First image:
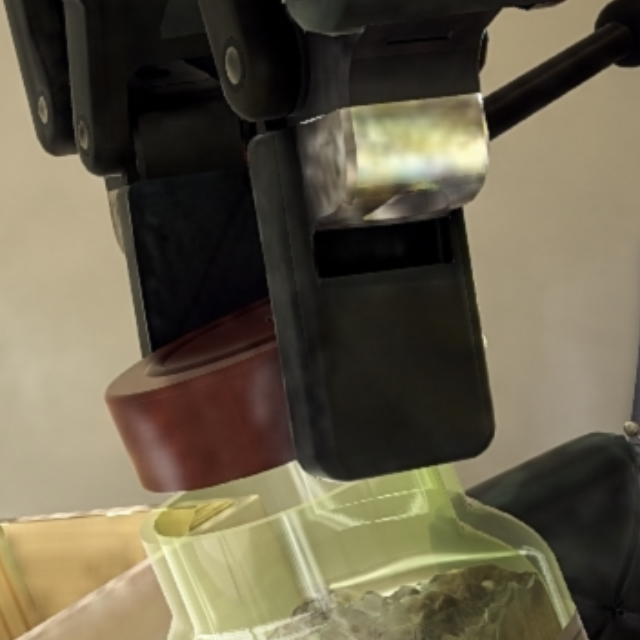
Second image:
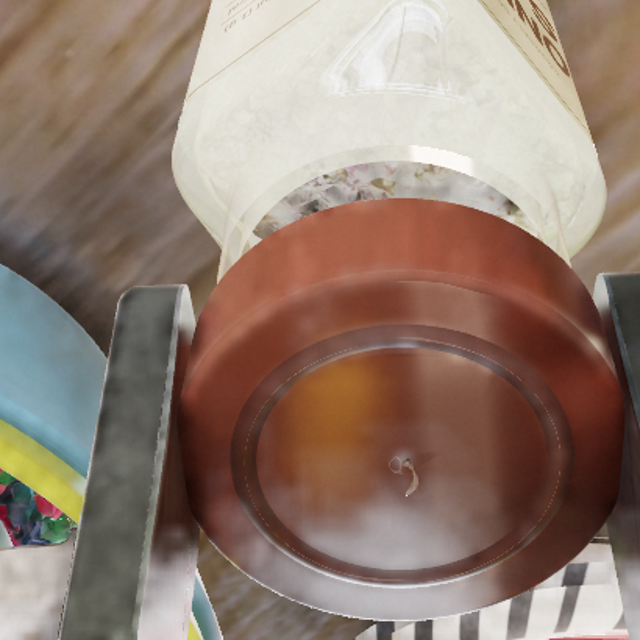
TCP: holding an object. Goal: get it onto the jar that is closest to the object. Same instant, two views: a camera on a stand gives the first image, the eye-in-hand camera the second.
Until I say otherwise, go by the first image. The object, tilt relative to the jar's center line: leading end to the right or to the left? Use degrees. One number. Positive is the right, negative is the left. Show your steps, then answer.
Leading end at (312, 411)
10 mm back along its center line: (280, 336)
If it were straight, that would be at (281, 336)
The difference has a component of 1.3 px to the left
At about 8.24 px/mm, that's 1.3 / 8.24 = 0.2 mm
Its back end leans asin(0.2 / 10) = 1° that way, so its leading end points to the right
=> 1
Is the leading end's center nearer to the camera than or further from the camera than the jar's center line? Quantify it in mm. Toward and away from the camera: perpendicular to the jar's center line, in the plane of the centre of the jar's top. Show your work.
The first image: leading end at (312, 411), jar at (285, 473)
The second image: leading end at (398, 376), jar at (394, 296)
Let g be the gap along the axis, d the offset away from the first image's camera, and s the offset to the right in the first image
s ≈ 5.9 mm
In the first image it looks 5.8 mm out along the axis: 0.98 g + 0.22 d = 5.8
In the second image it looks 0.1 mm across the axis (right is positive): 0.93 d - 0.36 s = 0.1
Solving: g = 5.4 mm, d = 2.4 mm
=> 2.4 mm further
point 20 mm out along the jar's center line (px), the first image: (223, 322)
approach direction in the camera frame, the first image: [0.38, 0.92, 0.11]
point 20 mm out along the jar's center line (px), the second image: (399, 433)
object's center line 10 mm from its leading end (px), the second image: (400, 445)
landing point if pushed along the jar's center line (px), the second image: (397, 342)
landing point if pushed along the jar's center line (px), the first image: (328, 451)
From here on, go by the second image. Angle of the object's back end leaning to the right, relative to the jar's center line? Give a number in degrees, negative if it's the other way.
0
